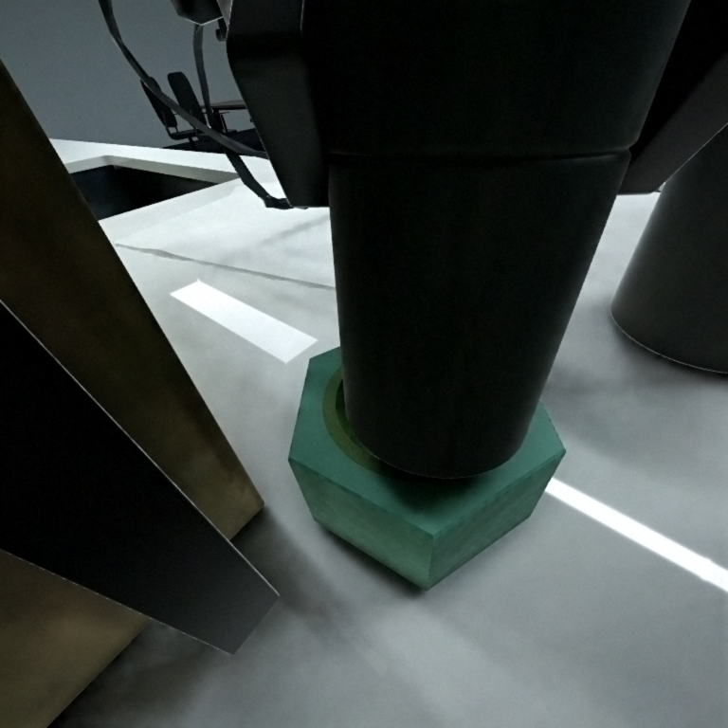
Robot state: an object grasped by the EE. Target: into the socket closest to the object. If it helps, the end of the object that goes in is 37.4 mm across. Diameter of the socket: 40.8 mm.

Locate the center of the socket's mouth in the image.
(415,395)
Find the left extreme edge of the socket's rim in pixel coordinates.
(337,390)
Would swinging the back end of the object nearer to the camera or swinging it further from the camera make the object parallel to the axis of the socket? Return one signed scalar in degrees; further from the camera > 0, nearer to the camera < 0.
-7
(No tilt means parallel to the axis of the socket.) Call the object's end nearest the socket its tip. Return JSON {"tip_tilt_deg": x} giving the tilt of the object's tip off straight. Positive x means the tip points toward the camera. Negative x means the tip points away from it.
{"tip_tilt_deg": 7}
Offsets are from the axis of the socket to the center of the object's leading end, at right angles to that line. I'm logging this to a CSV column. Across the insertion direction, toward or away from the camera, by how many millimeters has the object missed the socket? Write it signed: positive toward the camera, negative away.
9.6
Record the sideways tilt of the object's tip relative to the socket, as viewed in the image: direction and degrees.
Left, 3°
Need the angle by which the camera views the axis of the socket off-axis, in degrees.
43°
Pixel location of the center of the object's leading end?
(432,404)
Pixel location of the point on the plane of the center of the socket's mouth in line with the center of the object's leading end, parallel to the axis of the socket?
(430,426)
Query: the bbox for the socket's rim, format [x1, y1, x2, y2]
[336, 344, 500, 467]
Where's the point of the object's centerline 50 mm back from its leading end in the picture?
(469,114)
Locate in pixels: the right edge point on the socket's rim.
(500,400)
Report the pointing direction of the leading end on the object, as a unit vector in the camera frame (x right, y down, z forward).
[0.03, 0.81, 0.58]
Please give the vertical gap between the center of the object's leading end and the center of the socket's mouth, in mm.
7.7 mm
